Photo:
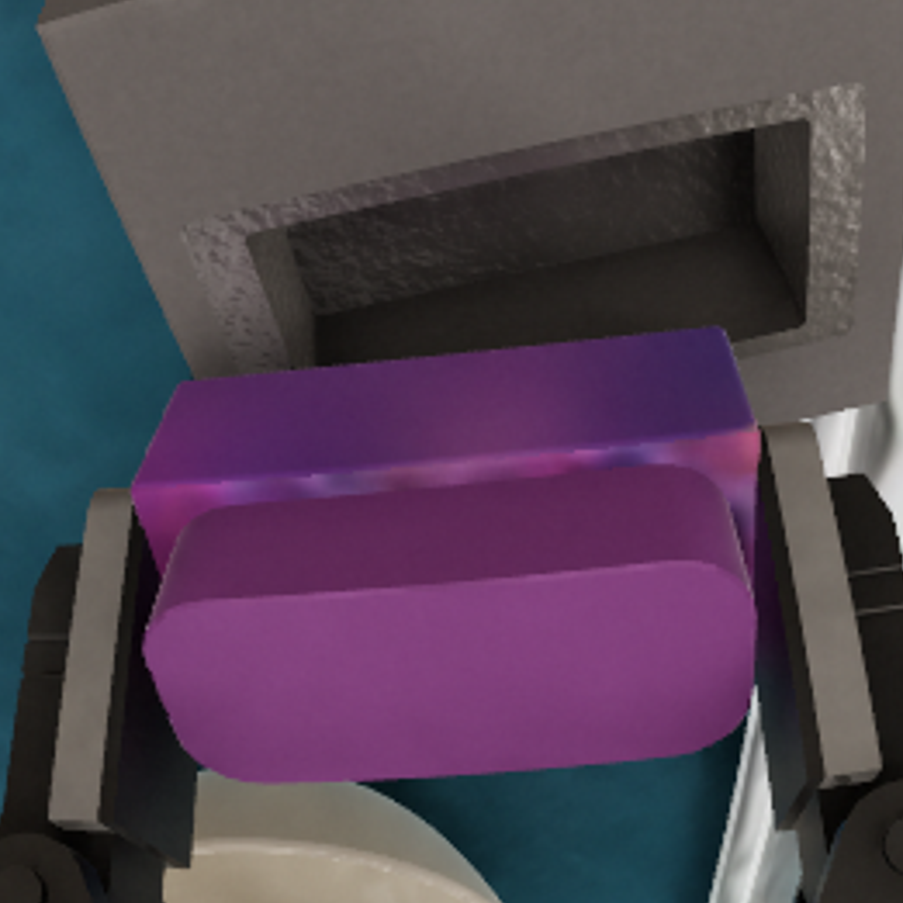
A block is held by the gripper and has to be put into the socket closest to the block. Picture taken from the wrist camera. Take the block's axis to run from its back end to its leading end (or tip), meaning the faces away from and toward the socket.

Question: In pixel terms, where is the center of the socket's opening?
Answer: (548, 284)

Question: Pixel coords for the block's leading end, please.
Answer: (461, 465)

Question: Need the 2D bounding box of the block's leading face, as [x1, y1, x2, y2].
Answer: [175, 320, 723, 583]

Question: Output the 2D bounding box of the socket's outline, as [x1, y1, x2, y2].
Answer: [242, 116, 810, 430]

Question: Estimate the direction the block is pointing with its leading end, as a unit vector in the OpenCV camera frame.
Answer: [0.05, -0.47, 0.88]

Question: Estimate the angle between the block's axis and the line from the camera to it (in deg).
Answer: 35.1

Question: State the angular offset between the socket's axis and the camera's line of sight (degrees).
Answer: 41.8

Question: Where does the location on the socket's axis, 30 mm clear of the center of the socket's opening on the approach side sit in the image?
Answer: (598, 483)

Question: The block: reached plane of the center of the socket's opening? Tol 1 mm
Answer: No

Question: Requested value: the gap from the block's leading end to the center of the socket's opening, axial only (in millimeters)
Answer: 13

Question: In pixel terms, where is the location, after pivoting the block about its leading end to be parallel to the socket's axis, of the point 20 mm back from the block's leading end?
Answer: (482, 608)

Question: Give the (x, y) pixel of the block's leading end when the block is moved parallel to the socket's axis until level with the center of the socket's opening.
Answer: (449, 383)

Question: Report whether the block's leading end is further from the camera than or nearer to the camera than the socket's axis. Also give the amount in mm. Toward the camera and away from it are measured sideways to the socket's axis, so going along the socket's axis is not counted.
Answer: 13 mm further

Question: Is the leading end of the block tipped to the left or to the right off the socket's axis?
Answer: Right

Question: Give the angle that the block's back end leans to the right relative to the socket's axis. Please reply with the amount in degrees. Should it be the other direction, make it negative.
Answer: -4.1

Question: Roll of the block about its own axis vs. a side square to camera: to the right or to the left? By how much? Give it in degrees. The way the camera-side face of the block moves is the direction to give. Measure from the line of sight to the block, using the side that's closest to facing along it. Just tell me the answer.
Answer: 7.3° left

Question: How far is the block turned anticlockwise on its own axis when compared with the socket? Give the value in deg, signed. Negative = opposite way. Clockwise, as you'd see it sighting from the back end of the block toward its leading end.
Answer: -3.9

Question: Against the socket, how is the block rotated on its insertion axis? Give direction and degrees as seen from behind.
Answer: Clockwise 3.9°

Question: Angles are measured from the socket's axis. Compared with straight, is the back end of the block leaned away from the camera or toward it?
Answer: Toward the camera

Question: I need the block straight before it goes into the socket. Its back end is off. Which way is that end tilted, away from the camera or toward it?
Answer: Toward the camera.
